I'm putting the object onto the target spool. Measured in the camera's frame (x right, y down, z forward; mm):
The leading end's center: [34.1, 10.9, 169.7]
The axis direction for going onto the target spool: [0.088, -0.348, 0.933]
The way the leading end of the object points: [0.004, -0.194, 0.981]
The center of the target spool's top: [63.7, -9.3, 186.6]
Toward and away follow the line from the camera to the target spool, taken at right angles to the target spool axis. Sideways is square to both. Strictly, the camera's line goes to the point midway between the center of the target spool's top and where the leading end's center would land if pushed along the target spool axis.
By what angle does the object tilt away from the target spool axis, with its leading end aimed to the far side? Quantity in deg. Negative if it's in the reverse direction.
6

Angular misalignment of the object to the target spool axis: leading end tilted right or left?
Left

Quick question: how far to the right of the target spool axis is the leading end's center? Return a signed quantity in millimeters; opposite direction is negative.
-30.3
